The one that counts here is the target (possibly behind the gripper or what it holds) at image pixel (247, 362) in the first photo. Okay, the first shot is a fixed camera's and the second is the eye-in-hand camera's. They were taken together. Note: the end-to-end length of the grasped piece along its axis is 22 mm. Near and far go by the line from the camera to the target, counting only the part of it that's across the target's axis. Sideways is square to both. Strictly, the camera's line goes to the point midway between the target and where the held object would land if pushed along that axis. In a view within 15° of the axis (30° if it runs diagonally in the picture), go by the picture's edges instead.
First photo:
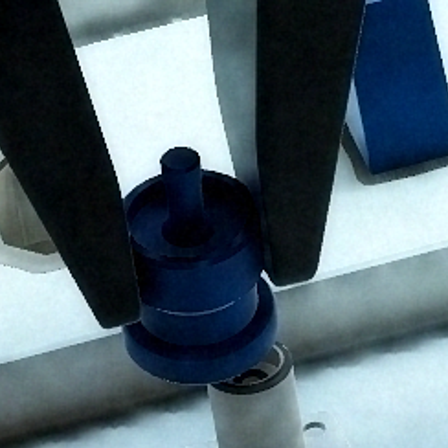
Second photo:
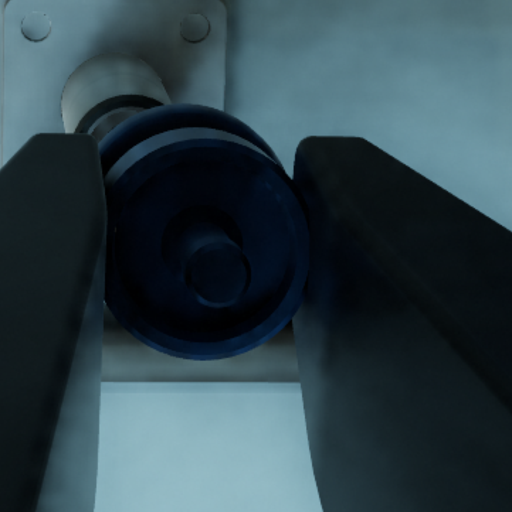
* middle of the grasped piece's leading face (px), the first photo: [201, 332]
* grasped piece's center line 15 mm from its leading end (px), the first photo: [187, 216]
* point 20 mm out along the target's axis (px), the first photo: [217, 191]
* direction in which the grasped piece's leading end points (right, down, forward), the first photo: [0.03, 0.66, 0.75]
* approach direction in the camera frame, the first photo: [0.09, 0.74, 0.67]
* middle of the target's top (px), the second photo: [130, 154]
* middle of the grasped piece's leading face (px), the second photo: [181, 208]
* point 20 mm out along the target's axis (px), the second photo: [160, 243]
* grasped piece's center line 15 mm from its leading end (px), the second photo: [204, 250]
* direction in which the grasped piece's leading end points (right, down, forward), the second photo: [-0.01, -0.05, 1.00]
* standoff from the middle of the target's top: 2 mm
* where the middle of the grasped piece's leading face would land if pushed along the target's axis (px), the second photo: [177, 199]
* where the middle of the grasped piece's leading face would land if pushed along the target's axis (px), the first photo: [204, 351]
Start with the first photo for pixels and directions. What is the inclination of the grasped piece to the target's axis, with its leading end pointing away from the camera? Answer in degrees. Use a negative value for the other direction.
7
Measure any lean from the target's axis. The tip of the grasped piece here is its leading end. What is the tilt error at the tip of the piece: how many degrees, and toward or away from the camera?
7° away from the camera
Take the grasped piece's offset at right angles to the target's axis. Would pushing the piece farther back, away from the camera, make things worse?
Yes
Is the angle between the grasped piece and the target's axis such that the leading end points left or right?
left
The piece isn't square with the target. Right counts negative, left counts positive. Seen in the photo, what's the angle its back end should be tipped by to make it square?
2°
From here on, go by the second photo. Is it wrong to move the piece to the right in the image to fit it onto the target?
Yes
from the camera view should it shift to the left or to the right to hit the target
to the left
